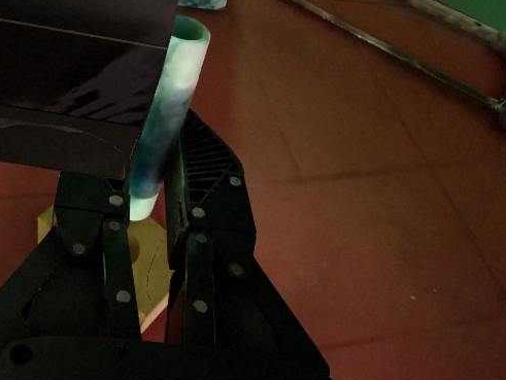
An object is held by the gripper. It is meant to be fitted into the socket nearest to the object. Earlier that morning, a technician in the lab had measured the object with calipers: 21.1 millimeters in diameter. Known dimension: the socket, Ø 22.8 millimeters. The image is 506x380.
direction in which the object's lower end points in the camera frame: [-0.18, 0.68, 0.71]
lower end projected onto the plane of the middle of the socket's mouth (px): (121, 237)
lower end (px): (131, 205)
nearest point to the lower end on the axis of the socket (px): (128, 216)
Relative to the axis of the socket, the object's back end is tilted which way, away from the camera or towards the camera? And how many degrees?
away, 10°
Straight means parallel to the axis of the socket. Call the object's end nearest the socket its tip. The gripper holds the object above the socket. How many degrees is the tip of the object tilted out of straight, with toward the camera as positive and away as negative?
+10°
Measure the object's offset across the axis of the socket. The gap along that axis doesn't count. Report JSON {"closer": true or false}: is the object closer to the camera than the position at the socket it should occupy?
{"closer": false}
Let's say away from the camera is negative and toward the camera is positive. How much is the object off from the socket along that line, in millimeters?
-6.4 mm
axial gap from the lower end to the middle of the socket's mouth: 33.7 mm
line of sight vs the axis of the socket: 27°
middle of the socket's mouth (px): (118, 248)
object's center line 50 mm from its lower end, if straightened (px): (152, 139)
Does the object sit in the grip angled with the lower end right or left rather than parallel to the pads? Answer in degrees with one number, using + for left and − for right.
0
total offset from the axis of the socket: 6.4 mm
